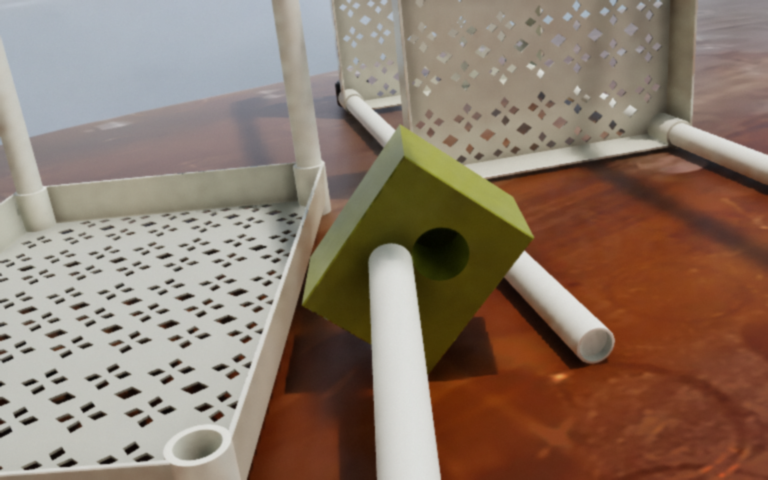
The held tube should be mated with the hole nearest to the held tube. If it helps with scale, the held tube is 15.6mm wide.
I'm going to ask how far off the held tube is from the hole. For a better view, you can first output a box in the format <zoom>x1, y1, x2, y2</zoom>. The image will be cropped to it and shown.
<zoom>230, 150, 500, 420</zoom>
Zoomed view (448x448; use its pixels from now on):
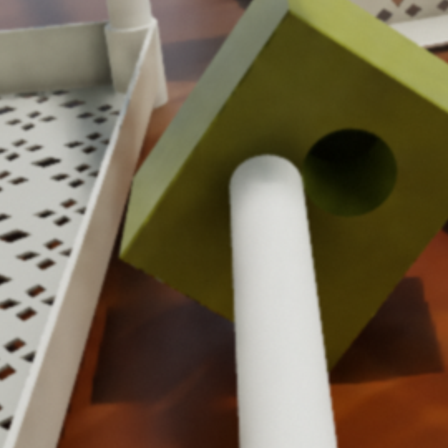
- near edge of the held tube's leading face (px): (261, 154)
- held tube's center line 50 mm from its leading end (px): (278, 330)
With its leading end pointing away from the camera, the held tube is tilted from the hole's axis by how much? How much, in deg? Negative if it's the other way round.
-9
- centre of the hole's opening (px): (349, 173)
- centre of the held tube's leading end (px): (266, 185)
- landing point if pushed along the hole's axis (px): (265, 173)
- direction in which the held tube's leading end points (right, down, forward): [-0.04, -0.50, 0.86]
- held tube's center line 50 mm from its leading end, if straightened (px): (272, 296)
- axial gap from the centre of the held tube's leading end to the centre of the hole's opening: 6.7 mm
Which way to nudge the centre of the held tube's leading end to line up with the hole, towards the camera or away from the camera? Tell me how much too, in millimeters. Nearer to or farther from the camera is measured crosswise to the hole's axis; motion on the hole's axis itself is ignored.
away, 2.6 mm
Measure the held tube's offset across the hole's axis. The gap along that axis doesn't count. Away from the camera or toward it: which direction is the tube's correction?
Away from the camera.
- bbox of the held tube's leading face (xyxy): [230, 154, 302, 216]
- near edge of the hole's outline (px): (344, 129)
